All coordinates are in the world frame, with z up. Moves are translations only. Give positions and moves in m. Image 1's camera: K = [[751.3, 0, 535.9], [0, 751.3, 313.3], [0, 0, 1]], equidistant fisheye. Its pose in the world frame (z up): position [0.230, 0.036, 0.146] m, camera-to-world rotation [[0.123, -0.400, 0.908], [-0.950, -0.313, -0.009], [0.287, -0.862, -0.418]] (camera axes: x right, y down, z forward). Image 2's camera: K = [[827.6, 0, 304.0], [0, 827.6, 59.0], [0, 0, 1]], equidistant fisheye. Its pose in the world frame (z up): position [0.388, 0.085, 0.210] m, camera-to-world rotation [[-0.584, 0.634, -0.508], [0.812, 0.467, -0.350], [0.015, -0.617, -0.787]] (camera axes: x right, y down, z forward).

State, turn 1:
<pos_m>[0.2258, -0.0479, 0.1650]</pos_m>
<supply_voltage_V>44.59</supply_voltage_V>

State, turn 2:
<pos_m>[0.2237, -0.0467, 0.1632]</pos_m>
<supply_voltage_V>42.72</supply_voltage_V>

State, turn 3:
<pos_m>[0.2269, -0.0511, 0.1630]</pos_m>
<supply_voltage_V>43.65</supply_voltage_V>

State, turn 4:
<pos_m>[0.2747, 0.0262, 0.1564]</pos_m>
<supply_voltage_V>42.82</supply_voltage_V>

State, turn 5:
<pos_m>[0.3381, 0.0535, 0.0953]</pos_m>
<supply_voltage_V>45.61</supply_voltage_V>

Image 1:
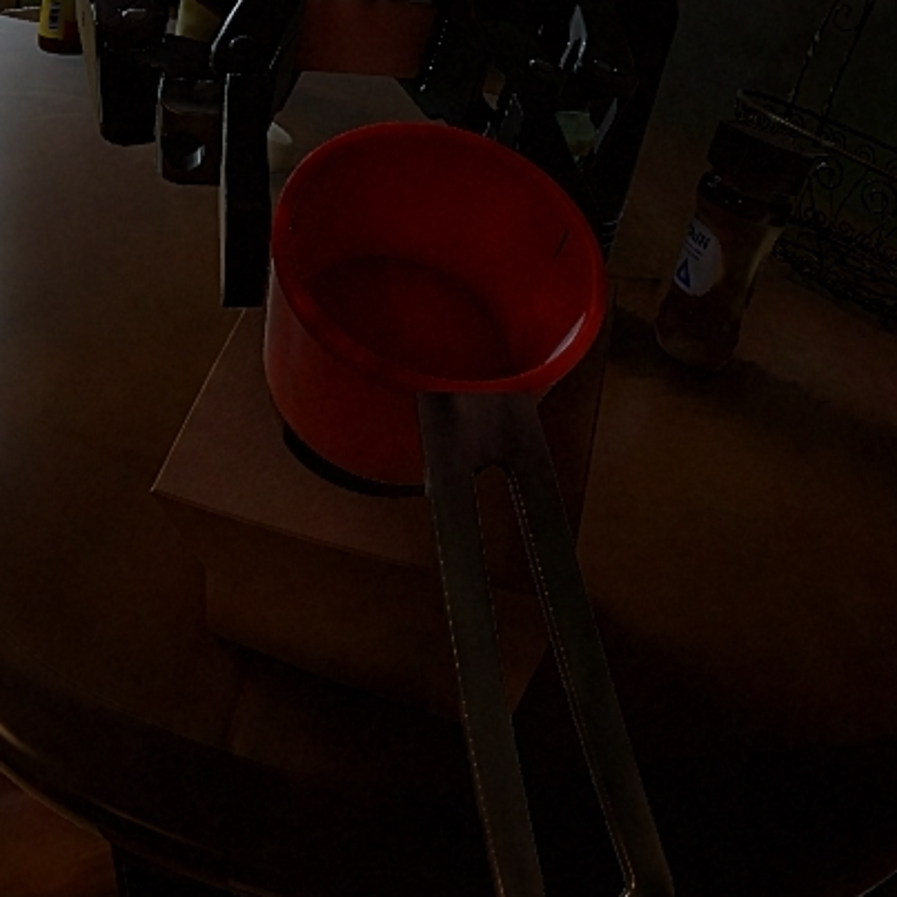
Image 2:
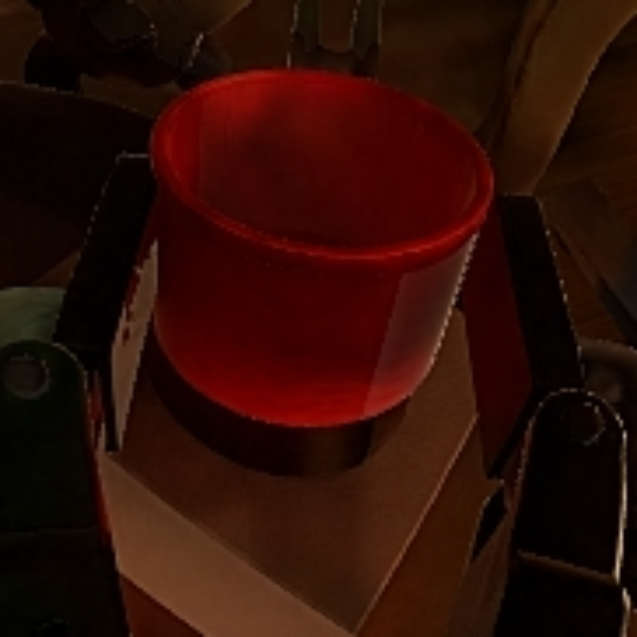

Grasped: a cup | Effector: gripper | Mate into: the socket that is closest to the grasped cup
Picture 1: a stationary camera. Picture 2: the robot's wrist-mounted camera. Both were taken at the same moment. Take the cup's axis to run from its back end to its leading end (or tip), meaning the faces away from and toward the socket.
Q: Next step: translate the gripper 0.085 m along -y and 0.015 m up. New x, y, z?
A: [0.3381, -0.0315, 0.1103]
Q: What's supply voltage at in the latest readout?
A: 45.61 V
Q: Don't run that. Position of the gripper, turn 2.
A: [0.2237, -0.0467, 0.1632]
